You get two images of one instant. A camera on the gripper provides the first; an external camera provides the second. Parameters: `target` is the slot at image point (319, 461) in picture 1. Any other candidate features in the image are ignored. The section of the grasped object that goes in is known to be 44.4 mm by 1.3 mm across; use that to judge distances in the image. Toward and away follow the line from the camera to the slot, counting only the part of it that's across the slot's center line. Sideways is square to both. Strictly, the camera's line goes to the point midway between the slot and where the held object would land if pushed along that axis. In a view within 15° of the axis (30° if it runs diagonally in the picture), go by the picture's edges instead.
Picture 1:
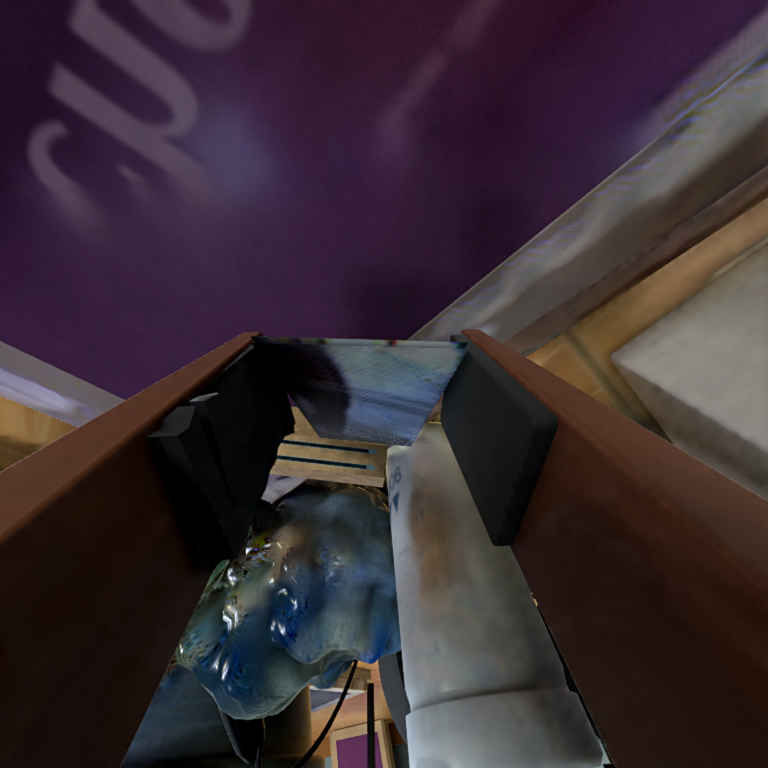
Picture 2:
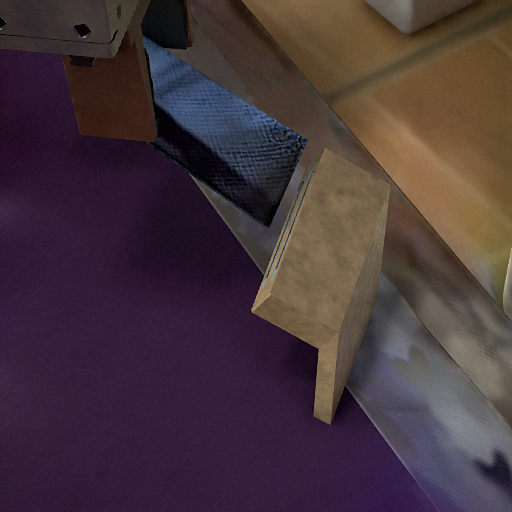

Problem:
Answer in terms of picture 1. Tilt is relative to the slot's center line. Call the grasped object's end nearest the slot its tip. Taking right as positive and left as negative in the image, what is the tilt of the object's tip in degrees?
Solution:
2°
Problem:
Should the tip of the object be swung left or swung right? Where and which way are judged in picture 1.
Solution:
It should be swung left.
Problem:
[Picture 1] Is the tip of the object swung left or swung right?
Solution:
It's swung right.
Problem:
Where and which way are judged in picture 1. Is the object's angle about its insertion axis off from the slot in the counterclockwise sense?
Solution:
Yes.
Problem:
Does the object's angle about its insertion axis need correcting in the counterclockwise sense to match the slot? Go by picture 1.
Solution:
No.
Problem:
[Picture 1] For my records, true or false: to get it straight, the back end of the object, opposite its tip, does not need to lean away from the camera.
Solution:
False
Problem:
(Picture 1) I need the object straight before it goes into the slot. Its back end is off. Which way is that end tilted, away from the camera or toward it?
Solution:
Toward the camera.
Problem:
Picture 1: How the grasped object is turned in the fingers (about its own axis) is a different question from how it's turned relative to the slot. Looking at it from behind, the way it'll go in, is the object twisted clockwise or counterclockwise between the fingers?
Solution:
clockwise
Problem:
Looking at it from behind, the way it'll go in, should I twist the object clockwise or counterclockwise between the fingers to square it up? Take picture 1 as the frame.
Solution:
counterclockwise
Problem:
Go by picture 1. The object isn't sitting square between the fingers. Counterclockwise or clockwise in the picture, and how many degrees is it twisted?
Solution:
Clockwise, 7°
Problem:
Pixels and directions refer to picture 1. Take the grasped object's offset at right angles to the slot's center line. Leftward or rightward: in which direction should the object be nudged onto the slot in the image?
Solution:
Leftward
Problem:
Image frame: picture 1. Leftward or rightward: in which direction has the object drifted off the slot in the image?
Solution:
Rightward
